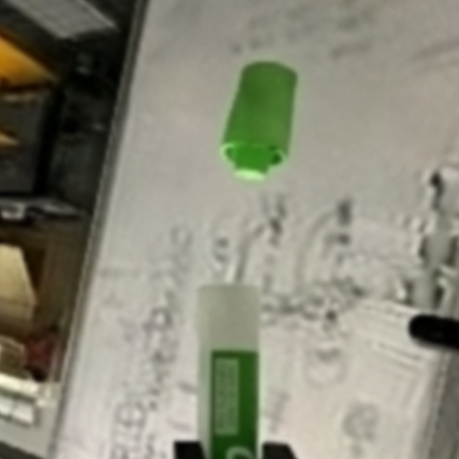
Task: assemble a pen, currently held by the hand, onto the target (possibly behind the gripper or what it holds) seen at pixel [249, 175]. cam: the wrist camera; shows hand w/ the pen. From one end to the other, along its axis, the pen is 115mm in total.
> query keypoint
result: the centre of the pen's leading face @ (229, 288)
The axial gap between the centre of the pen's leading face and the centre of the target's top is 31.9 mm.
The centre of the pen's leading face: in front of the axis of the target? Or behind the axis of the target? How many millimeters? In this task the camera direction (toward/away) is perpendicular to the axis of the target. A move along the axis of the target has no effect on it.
Can't tell exactly from this view: somewhere between 6 mm in front and 6 mm behind. I'd look again from closer, or from another side.
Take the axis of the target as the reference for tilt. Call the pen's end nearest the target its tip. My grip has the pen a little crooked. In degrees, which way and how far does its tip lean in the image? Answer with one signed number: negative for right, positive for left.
10.5°
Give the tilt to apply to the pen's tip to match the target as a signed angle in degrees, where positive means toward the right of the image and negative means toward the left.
+10.5°
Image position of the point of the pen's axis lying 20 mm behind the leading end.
(228, 358)
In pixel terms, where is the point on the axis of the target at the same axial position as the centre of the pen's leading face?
(226, 287)
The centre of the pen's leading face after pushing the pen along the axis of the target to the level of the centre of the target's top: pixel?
(251, 178)
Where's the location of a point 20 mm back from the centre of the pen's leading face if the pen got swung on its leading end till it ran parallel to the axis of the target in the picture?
(215, 357)
